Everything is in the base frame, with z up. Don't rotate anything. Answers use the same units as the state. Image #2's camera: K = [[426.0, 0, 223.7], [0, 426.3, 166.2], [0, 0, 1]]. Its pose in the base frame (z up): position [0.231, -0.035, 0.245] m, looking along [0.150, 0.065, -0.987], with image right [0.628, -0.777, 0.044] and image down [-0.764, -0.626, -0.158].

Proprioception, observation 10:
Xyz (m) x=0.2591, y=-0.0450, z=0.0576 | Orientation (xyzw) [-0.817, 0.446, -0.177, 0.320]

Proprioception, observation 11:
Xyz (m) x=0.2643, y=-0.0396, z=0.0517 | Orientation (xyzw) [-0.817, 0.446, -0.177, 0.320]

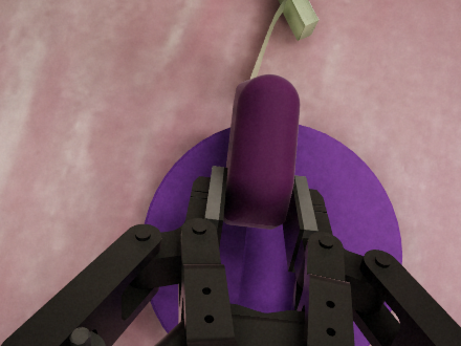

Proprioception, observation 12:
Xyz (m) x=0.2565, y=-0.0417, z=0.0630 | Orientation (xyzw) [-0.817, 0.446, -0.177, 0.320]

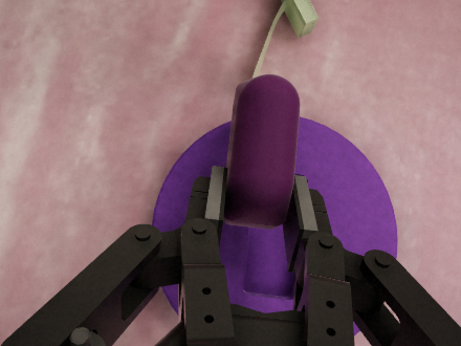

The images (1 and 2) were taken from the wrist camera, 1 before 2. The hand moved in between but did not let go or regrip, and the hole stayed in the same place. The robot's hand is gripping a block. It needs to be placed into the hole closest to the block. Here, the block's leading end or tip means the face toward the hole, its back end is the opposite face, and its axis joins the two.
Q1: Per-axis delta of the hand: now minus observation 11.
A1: x=-0.0078, y=-0.0021, z=0.0113
